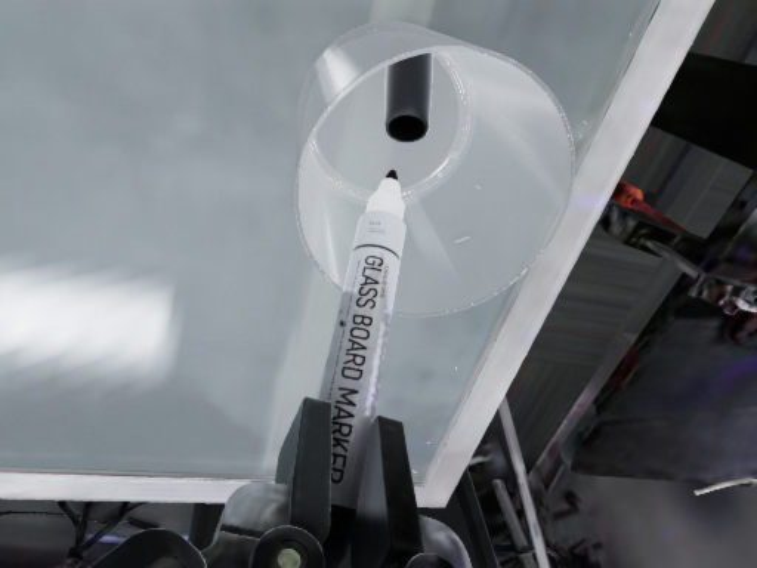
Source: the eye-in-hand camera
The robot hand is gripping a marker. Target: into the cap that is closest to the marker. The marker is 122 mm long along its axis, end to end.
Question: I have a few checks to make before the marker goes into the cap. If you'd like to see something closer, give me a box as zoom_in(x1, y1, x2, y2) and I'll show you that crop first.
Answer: zoom_in(290, 80, 490, 280)
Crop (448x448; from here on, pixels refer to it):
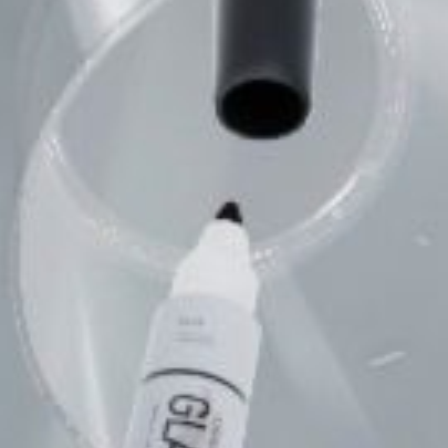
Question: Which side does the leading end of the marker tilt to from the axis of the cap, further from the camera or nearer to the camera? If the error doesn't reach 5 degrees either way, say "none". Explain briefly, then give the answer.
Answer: Leading end at (231, 203)
30 mm back along its center line: (201, 359)
If it were straight, that would be at (222, 373)
The difference has a component of 11.1 px nearer to the camera
At about 3.25 px/mm, that's 11.1 / 3.25 = 3.4 mm
Its rear end leans asin(3.4 / 30) = 7° that way, so its leading end points further from the camera
=> further
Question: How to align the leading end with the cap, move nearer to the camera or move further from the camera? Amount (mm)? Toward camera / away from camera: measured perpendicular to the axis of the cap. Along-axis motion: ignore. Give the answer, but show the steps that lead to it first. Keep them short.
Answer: Leading end at (231, 203), cap at (262, 109)
Gap along the axis ≈ 16.7 mm
Pushed straight in, it lands at (236, 118)
Its miss has a component of 10.4 px further from the camera
Scale that way ≈ 4.22 px/mm
Offset = 10.4 / 4.22 = 2.5 mm
=> nearer, 2.5 mm
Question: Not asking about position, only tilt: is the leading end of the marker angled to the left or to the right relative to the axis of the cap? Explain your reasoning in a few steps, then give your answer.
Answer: Leading end at (231, 203)
30 mm back along its center line: (201, 359)
If it were straight, that would be at (222, 373)
The difference has a component of 22.0 px to the left
At about 6.92 px/mm, that's 22.0 / 6.92 = 3.2 mm
Its rear end leans asin(3.2 / 30) = 6° that way, so its leading end points to the right
=> right
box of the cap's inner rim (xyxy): [220, 79, 304, 136]
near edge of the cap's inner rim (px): (264, 79)
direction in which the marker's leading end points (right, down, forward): [0.16, -0.86, 0.49]
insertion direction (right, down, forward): [0.06, -0.92, 0.39]
